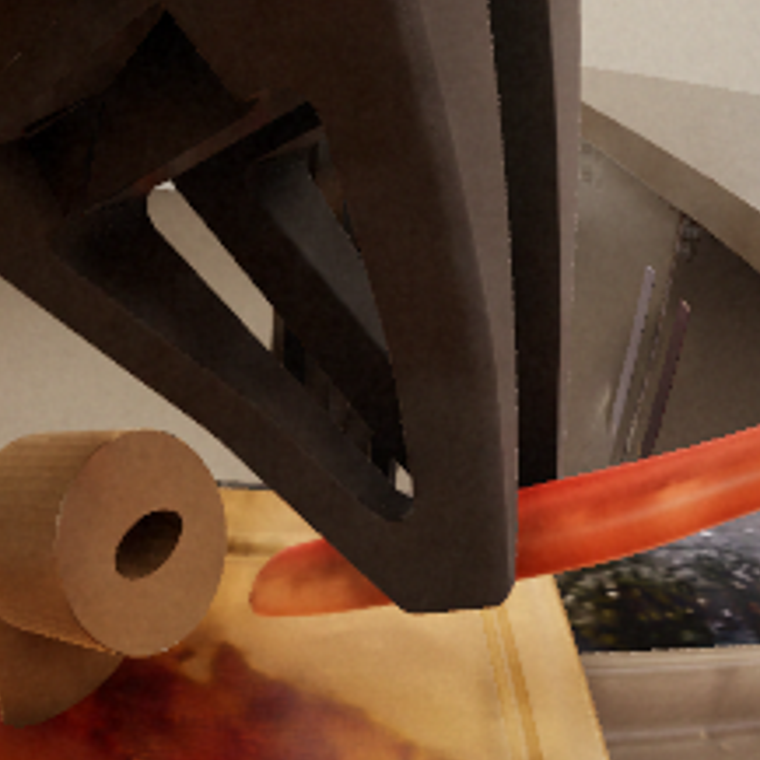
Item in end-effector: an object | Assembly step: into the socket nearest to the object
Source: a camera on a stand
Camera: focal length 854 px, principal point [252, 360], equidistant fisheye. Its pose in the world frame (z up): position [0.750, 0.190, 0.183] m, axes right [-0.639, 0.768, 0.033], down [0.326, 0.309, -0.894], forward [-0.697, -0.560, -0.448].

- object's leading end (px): [274, 583]
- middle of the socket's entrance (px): [150, 543]
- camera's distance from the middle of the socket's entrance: 14.8 cm
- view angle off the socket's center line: 42°
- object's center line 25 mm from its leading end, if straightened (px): [416, 596]
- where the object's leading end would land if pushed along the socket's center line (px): [158, 570]

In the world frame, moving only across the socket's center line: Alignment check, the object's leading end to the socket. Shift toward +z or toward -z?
+z

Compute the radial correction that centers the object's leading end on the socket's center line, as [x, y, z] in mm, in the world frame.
[-0.2, -2.0, 4.7]

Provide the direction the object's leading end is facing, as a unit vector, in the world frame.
[0.06, -0.80, -0.59]

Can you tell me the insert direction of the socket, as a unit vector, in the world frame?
[0.06, -0.92, -0.39]

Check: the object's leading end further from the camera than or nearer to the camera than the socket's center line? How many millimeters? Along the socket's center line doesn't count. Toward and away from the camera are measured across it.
further, 2.6 mm

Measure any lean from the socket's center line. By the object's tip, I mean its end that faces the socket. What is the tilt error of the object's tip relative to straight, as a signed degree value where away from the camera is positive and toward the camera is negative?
+7°

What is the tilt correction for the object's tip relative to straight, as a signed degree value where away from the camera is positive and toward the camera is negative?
-7°
